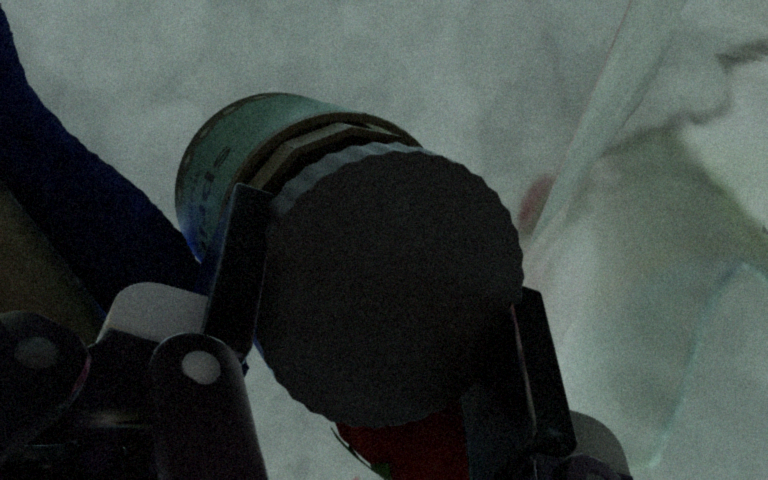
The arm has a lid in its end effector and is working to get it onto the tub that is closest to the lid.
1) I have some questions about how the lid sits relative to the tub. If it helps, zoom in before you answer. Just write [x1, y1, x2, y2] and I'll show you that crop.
[140, 60, 560, 480]
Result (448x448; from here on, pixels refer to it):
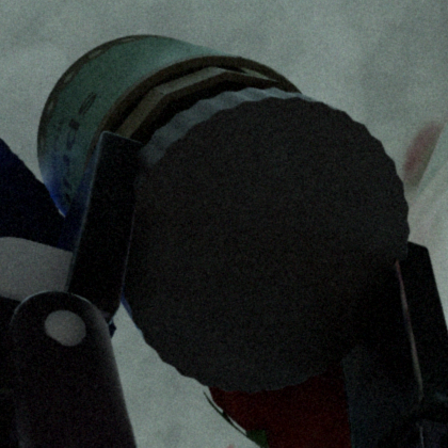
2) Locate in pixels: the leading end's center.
[252, 232]
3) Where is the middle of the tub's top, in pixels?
[230, 195]
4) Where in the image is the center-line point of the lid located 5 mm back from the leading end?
[262, 241]
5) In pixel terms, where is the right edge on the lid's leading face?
[382, 218]
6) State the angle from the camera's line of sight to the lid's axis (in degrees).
27°
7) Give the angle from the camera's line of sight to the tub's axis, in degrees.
27°
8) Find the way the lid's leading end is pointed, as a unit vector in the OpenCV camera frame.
[-0.35, -0.25, 0.90]
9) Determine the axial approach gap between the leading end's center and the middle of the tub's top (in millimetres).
6.8 mm
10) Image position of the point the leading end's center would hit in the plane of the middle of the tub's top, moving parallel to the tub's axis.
[236, 221]
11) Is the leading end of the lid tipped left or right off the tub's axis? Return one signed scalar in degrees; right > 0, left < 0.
4
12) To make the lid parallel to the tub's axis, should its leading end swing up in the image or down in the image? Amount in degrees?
Down, 1°
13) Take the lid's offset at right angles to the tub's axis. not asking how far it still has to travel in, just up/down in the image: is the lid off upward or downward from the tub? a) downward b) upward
a
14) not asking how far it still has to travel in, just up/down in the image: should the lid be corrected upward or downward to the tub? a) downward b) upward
b
